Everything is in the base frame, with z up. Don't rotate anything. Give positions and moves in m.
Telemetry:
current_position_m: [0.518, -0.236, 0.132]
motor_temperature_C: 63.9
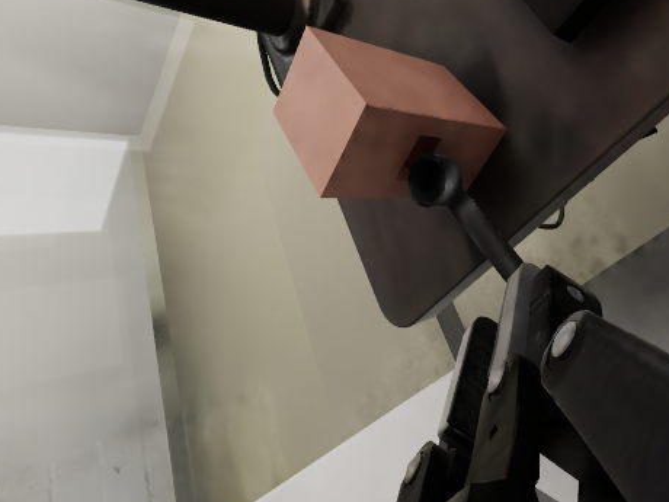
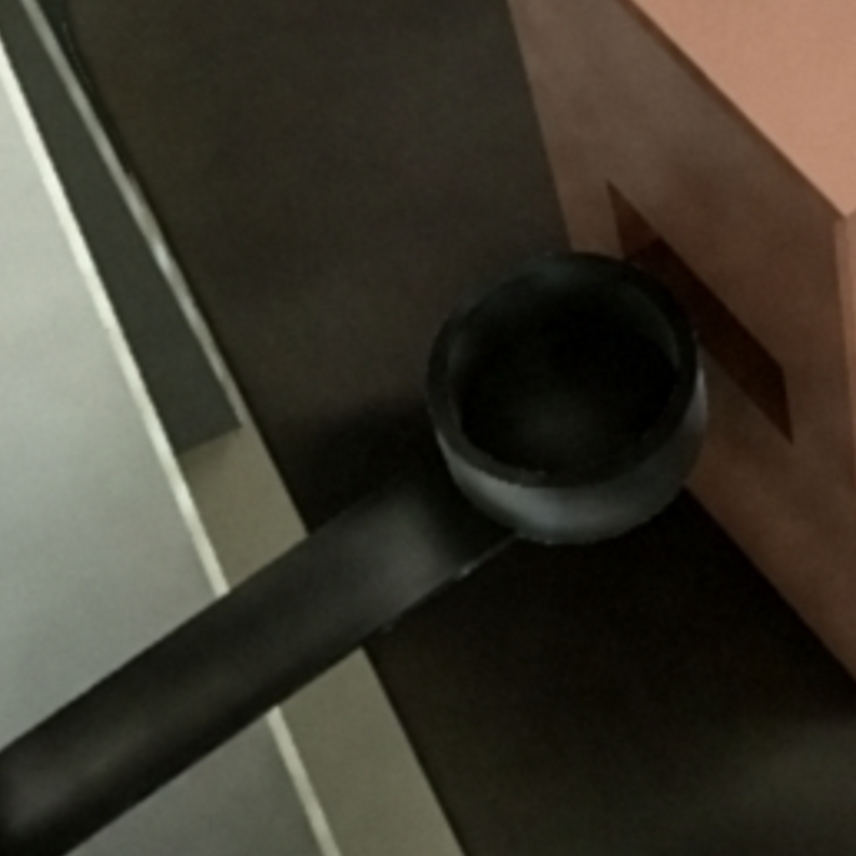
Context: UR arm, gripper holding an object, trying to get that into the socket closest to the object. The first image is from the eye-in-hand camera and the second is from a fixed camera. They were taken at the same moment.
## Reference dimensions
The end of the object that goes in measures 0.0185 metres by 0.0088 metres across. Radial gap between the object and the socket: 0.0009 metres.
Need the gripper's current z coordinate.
0.132
